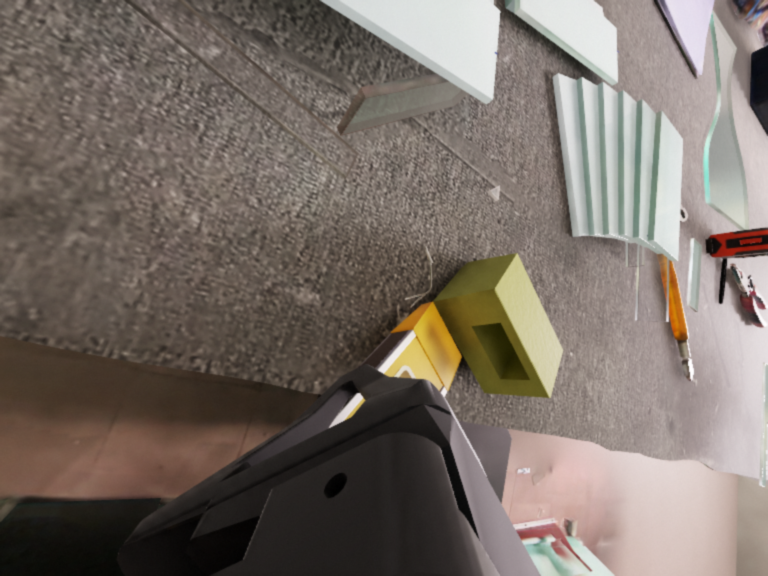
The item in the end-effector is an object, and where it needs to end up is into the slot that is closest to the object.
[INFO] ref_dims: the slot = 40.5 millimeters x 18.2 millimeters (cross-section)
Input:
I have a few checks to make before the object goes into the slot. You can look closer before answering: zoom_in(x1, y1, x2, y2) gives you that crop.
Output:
zoom_in(340, 170, 600, 430)
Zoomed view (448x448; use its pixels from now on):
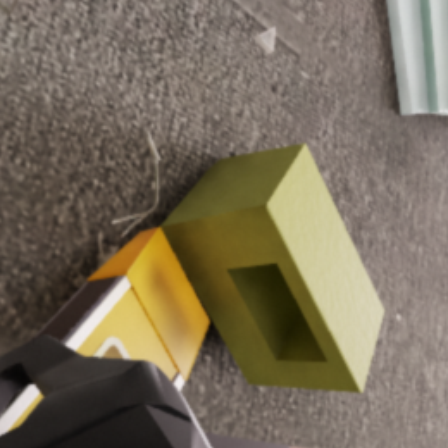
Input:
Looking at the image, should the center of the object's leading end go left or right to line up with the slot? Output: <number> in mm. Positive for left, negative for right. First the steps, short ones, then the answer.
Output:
Leading end at (176, 276), slot at (276, 315)
Gap along the axis ≈ 9.2 mm
Pushed straight in, it lands at (187, 260)
Its miss has a component of 104.0 px left
Scale that way ≈ 3.05 px/mm
Offset = 104.0 / 3.05 = 34.1 mm
Final answer: -34.1
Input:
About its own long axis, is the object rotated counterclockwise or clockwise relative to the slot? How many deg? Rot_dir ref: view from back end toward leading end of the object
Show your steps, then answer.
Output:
Across its leading end, its midline runs from (150, 228) to (200, 322)
Matched to the slot, that would run from (151, 228) to (200, 322)
So it's rolled about 0°
Final answer: 0°
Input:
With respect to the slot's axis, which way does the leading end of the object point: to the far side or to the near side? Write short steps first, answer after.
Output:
If it were straight, the object would be seen about 48° from end-on
It's seen about 44° from end-on
Its back end leans 48 - 44 = 4° to the near side, so its leading end points to the far side
Final answer: Far side
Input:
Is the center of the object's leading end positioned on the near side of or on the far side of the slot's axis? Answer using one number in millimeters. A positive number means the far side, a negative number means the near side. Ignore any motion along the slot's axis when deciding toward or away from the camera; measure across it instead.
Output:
-0.7
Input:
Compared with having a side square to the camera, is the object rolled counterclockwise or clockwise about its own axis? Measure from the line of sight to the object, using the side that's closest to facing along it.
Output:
Clockwise
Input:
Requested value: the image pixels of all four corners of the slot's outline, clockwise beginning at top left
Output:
(226, 269), (276, 263), (327, 362), (276, 360)
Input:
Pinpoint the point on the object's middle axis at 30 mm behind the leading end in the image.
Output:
(135, 330)
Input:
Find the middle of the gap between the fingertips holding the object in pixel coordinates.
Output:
(66, 414)
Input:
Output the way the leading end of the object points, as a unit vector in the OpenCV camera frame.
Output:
[0.56, -0.45, 0.69]
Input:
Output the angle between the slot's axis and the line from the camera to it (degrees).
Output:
46°
